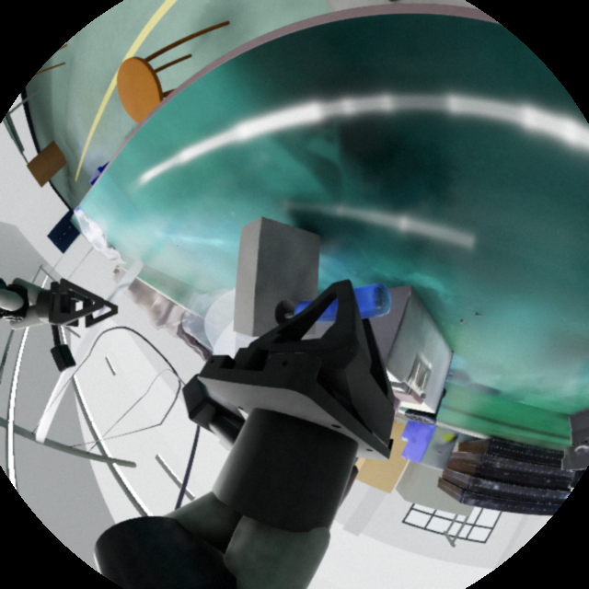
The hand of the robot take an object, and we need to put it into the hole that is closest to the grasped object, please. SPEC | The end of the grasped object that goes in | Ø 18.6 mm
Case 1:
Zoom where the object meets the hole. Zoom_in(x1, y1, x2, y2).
zoom_in(250, 290, 360, 400)
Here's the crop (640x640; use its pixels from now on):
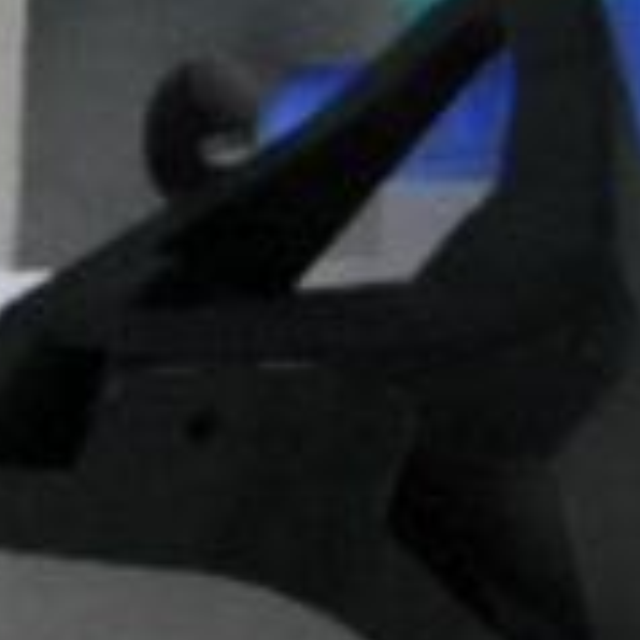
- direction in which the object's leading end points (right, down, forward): [-0.76, 0.18, 0.63]
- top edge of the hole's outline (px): (219, 55)
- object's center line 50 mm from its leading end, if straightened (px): (467, 176)
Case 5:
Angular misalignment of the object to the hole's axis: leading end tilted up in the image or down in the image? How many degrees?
down, 11.3°
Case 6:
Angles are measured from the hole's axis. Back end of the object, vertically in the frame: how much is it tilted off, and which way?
11.3°, up
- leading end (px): (210, 151)
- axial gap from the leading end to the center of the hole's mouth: 2.5 mm
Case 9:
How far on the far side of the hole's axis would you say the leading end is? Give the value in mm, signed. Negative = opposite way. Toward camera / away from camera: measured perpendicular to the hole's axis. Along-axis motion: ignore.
-1.9
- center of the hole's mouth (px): (211, 136)
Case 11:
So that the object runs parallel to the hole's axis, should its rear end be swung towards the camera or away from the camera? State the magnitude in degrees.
towards, 10.1°
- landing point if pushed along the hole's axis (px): (199, 150)
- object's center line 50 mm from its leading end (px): (511, 100)
